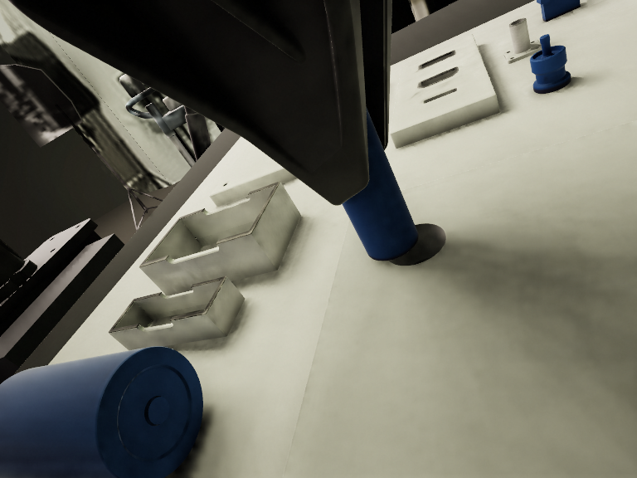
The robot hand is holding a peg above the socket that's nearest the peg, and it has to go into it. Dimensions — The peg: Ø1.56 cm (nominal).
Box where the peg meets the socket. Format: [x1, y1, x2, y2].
[300, 140, 480, 320]
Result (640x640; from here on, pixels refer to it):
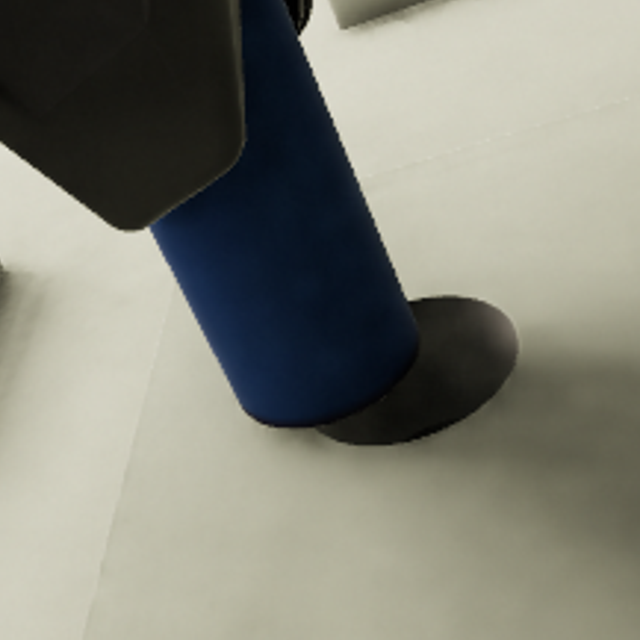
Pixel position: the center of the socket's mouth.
[405, 366]
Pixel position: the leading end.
[328, 367]
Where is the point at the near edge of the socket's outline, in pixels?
[438, 430]
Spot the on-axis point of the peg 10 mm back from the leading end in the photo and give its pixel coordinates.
[284, 272]
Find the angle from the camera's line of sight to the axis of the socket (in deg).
53
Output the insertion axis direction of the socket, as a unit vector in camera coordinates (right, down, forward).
[0.45, 0.74, 0.50]
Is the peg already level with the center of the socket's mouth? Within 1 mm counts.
yes
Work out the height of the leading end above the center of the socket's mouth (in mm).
0.5
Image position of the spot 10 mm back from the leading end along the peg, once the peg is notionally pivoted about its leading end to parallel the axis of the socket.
[283, 273]
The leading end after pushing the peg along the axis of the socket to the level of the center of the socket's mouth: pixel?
[330, 371]
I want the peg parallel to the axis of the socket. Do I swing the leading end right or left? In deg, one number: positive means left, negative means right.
-1
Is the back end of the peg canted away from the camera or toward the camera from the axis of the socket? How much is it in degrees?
0 deg
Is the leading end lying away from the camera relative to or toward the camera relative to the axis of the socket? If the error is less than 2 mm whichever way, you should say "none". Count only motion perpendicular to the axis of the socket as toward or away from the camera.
away
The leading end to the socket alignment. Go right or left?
right
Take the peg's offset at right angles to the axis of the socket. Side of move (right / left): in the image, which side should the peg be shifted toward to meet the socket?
Right
